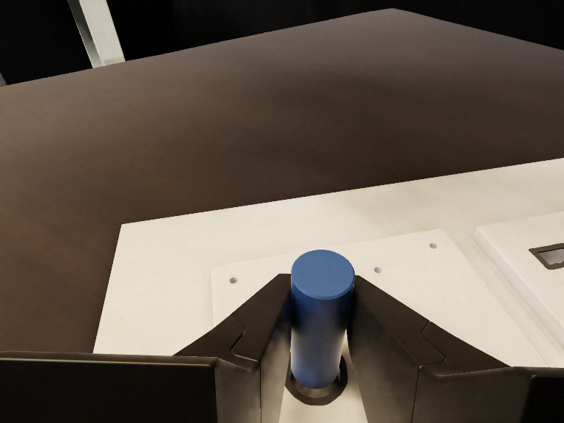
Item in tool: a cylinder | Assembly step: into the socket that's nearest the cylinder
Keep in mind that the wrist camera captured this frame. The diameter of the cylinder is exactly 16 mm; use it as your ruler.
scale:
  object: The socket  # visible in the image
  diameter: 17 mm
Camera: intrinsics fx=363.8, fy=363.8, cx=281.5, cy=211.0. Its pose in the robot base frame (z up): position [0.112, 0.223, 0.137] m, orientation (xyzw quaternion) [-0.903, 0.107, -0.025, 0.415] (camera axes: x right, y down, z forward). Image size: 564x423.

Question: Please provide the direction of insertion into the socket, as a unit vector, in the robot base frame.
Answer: [0.00, 0.00, -1.00]

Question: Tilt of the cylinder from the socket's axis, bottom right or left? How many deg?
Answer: left, 2 degrees

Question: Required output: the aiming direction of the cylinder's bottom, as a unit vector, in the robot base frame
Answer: [-0.03, 0.01, -1.00]

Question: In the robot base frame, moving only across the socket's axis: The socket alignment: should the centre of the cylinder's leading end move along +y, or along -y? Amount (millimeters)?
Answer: -y, 1.6 mm

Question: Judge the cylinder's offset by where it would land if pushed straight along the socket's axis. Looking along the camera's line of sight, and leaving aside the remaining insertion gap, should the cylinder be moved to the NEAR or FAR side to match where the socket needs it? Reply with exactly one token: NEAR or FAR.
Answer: NEAR

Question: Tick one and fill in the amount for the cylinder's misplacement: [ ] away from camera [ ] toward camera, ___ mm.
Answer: Away from camera, 1.6 mm

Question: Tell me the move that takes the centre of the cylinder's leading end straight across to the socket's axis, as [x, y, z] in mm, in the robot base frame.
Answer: [-0.3, -1.6, 0.0]
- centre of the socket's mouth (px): (314, 371)
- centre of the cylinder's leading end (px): (314, 365)
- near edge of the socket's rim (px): (313, 398)
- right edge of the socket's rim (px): (340, 373)
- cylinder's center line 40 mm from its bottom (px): (321, 293)
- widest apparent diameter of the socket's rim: 52 px
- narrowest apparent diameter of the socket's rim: 49 px
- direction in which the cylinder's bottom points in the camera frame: [0.02, 0.76, 0.66]
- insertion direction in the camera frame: [0.04, 0.76, 0.65]
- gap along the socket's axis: 1.1 mm
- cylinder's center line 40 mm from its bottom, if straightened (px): (316, 293)
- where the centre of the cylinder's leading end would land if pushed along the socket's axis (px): (314, 366)
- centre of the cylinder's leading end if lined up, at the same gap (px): (314, 370)
